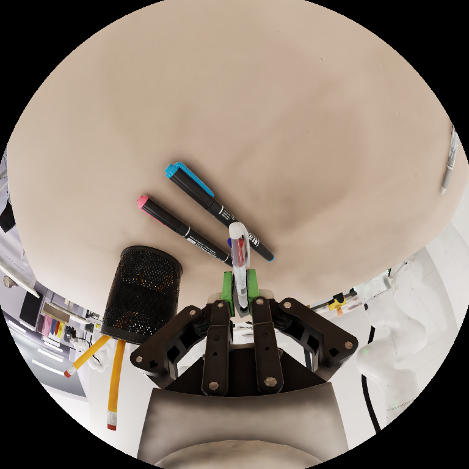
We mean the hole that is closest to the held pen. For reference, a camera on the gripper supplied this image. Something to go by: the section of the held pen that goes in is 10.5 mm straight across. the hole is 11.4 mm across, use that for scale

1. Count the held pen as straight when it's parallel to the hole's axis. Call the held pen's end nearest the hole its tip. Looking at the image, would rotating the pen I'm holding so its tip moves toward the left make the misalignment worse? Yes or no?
No
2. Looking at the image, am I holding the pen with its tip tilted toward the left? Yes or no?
No
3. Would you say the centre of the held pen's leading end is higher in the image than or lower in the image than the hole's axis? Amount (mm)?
3.2 mm higher
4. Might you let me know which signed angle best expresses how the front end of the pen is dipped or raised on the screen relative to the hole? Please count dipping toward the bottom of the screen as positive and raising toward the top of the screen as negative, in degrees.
+26°
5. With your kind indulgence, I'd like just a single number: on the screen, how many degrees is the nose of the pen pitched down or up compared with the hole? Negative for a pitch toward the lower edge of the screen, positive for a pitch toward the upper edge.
-26°
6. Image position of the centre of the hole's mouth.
(244, 309)
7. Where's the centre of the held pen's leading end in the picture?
(244, 307)
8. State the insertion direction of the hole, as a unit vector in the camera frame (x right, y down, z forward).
[0.05, 0.31, 0.95]
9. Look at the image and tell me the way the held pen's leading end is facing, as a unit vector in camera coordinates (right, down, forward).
[0.09, 0.70, 0.71]
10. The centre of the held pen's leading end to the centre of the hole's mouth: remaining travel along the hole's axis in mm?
Unclear from nearly end-on: roughly 0 to 11 mm. A look from the side would help.
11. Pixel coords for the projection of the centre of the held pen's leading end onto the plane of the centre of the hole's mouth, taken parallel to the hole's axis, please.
(244, 306)
